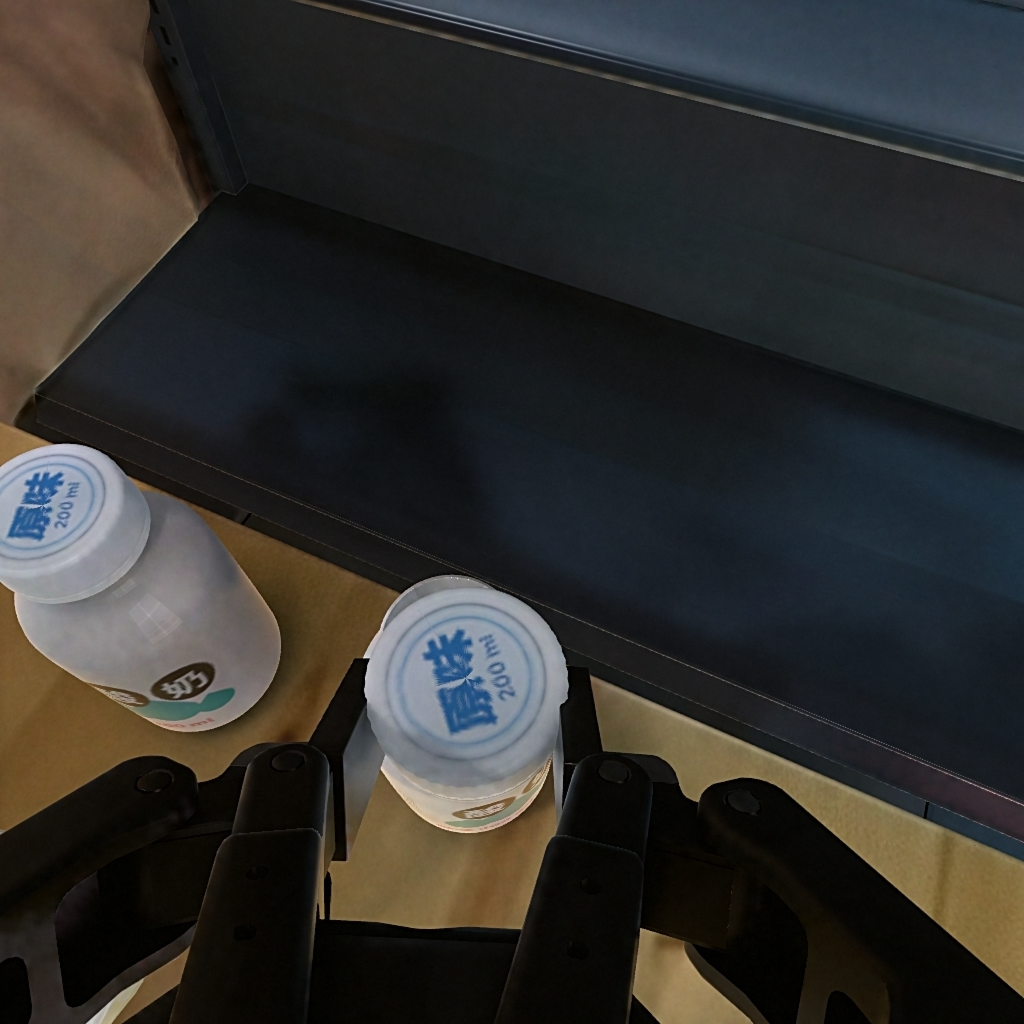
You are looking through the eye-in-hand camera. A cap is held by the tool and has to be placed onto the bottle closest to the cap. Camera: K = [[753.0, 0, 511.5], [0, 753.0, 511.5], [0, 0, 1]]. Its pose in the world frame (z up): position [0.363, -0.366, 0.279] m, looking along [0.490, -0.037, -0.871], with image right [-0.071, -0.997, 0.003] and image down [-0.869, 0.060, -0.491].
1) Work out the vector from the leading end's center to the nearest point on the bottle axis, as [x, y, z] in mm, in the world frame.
[17.7, 4.7, 0.0]
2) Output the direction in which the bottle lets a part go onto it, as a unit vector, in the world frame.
[0.00, 0.00, -1.00]
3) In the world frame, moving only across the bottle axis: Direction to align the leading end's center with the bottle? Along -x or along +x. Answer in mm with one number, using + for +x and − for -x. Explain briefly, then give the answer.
Move right ≈ -2.1 mm, along [0.14, -0.99, 0.00]
Move farther from the camera ≈ 18.2 mm, along [0.99, 0.14, 0.00]
x: -2.1 × 0.14 + 18.2 × 0.99 = 17.7 mm
So: 17.7
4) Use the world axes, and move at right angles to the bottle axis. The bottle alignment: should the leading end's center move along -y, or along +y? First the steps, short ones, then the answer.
Move right ≈ -2.1 mm, along [0.14, -0.99, 0.00]
Move farther from the camera ≈ 18.2 mm, along [0.99, 0.14, 0.00]
y: -2.1 × -0.99 + 18.2 × 0.14 = 4.6 mm
So: +y
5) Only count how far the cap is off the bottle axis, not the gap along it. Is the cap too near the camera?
Yes
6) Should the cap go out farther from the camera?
Yes
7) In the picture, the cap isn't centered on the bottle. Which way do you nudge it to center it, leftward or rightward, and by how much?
Leftward, 2.1 mm
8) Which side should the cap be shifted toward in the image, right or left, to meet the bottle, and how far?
Left, 2.1 mm
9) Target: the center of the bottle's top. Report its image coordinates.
(449, 639)
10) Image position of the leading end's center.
(470, 701)
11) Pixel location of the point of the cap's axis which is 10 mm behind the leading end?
(467, 688)
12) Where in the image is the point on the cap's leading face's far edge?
(454, 614)
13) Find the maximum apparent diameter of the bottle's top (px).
143
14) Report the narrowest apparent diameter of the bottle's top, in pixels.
135
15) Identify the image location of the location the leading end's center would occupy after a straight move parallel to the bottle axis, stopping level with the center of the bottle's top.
(472, 714)
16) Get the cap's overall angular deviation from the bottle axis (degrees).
0
